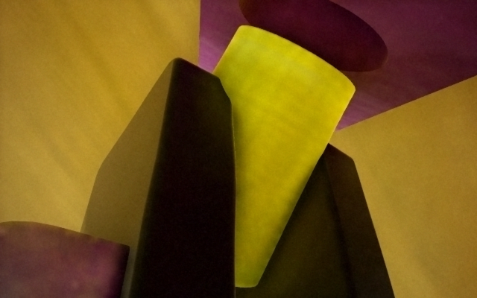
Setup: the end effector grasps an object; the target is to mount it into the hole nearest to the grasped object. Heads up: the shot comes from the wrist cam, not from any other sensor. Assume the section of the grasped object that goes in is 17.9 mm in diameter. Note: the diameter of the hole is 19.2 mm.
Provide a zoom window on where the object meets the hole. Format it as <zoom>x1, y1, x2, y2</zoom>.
<zoom>187, 0, 477, 290</zoom>
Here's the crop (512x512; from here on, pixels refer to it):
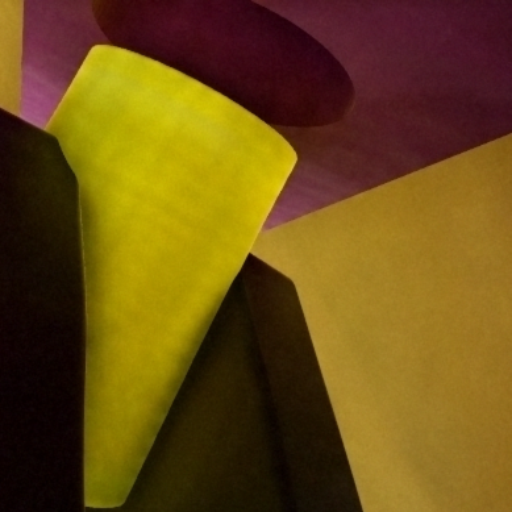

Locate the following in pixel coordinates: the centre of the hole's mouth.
[218, 58]

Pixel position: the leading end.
[193, 104]

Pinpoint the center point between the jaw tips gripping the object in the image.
[63, 281]

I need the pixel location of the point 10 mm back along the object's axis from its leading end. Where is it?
[122, 232]

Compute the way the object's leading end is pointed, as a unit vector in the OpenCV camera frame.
[0.48, -0.87, -0.05]

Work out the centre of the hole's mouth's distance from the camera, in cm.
6.0 cm

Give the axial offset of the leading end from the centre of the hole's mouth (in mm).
3.7 mm

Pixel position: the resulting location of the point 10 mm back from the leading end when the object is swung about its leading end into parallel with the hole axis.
[134, 236]

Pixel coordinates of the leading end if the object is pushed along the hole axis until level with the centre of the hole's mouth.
[214, 57]

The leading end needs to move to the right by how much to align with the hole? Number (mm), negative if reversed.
0.3

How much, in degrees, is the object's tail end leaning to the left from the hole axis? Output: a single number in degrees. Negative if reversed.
5

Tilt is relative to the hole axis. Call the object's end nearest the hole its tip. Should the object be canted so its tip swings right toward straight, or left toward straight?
Left

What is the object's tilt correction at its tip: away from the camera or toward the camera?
The tip needs 9° away from the camera.
